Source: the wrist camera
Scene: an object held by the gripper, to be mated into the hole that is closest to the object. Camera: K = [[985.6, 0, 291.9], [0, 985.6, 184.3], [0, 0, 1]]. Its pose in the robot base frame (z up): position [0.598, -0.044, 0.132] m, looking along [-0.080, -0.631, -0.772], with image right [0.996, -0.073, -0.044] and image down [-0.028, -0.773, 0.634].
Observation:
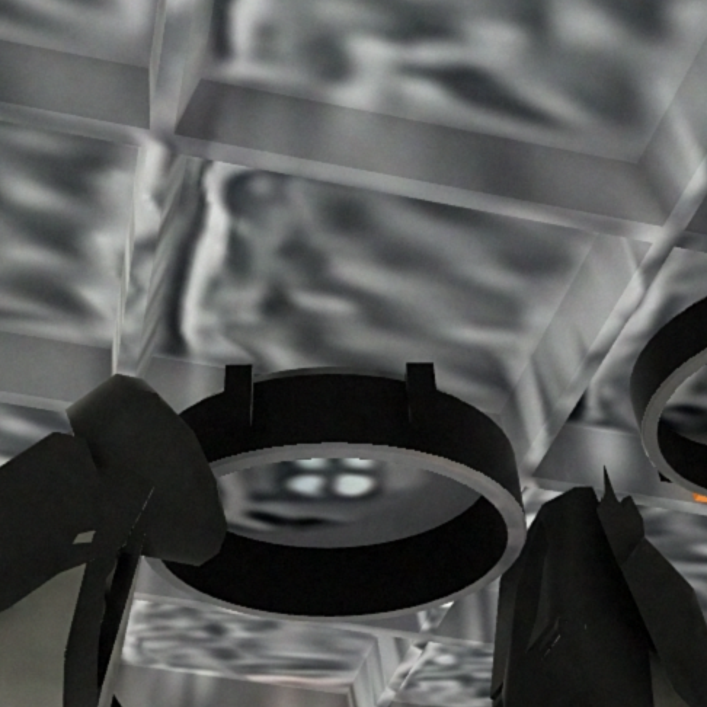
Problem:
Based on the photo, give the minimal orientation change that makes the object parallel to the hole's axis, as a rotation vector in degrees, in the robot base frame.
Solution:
[-6, -2, 0]
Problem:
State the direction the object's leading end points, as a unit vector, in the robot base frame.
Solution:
[-0.03, 0.10, -0.99]
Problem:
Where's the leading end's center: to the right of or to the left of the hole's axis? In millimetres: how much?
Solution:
5 mm left
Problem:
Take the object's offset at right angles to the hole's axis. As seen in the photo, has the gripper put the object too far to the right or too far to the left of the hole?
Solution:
It has put it too far to the left.
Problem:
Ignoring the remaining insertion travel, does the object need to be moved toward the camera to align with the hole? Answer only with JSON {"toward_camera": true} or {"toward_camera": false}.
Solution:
{"toward_camera": false}
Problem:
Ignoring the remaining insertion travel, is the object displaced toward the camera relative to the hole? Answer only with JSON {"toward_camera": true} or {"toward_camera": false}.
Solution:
{"toward_camera": true}
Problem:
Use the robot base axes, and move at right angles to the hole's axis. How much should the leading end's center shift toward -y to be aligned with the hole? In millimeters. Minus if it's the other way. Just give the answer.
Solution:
3
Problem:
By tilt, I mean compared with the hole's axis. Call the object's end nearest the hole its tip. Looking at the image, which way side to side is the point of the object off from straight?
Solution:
Left
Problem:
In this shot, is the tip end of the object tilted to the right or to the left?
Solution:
It's tilted to the left.
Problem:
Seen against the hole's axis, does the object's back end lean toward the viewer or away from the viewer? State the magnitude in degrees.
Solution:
6° away
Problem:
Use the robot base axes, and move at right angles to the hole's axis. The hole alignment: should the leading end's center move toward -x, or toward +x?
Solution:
+x
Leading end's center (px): [328, 457]
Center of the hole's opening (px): [366, 334]
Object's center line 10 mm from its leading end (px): [330, 531]
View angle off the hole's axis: 48°
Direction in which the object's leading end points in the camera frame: [0.00, -0.71, 0.71]
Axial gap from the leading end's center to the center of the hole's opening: 24 mm
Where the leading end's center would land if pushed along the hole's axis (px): [331, 320]
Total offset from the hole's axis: 6 mm
